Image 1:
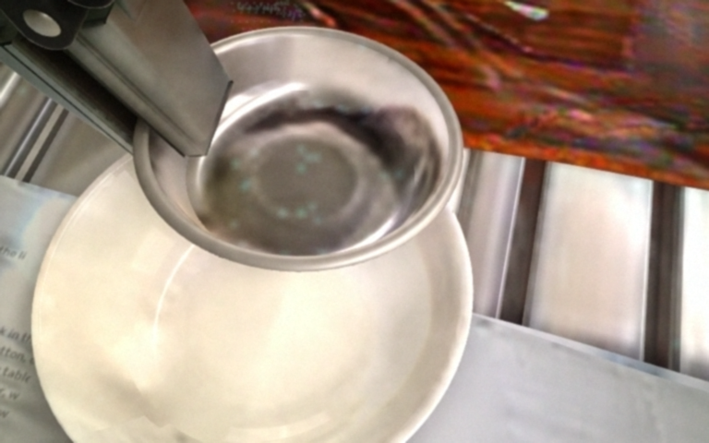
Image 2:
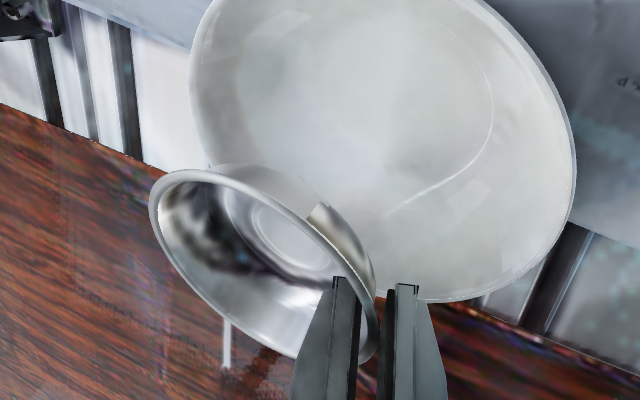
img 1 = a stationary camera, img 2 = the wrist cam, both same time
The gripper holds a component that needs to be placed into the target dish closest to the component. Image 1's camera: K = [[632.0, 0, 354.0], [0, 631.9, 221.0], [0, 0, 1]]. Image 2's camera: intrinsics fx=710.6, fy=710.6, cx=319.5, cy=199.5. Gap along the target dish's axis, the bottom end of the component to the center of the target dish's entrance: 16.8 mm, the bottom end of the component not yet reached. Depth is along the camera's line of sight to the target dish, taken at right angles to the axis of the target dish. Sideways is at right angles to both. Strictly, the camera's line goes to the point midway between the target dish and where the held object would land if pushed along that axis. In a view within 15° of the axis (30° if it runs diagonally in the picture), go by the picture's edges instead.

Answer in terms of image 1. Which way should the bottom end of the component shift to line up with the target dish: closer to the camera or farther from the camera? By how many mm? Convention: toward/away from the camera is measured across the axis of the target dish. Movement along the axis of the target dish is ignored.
11.5 mm closer
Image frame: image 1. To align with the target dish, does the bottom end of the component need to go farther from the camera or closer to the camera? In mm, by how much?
11.5 mm closer
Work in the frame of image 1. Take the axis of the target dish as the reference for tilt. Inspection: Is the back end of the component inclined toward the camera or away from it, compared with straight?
The back end is inclined 6° away from the camera.
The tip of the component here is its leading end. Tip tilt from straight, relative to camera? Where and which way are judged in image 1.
6° toward the camera.
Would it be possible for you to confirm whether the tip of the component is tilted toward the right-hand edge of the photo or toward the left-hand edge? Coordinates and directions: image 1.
It is tilted toward the left-hand edge.
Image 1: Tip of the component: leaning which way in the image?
Left
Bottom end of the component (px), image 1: (301, 178)
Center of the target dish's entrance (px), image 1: (252, 276)
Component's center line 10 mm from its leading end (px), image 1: (301, 147)
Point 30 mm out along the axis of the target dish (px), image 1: (225, 216)
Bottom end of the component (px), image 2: (291, 234)
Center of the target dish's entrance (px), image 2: (359, 151)
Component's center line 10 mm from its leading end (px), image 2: (269, 262)
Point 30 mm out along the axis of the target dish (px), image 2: (299, 223)
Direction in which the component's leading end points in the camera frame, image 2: [0.52, -0.65, 0.56]
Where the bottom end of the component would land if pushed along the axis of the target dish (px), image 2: (323, 196)
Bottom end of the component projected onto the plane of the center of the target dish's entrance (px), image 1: (308, 214)
